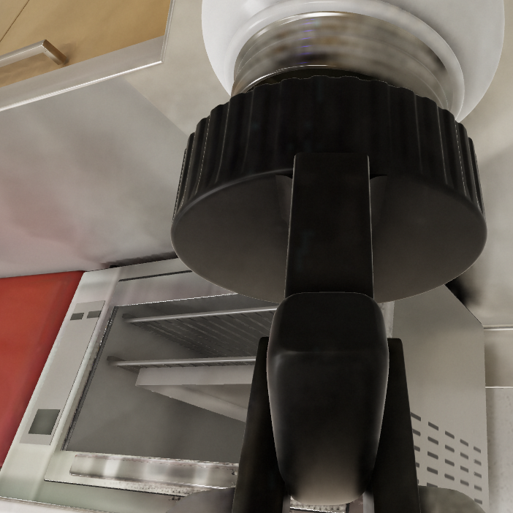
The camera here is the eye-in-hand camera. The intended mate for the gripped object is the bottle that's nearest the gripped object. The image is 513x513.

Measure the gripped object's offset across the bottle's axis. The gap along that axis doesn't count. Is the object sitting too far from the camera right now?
No

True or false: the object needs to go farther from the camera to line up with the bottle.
True

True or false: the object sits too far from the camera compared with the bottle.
False

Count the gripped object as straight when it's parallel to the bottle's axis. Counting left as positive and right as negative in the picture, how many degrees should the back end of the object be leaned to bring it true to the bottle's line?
7°

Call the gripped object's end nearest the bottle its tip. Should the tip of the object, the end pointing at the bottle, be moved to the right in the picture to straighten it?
Yes
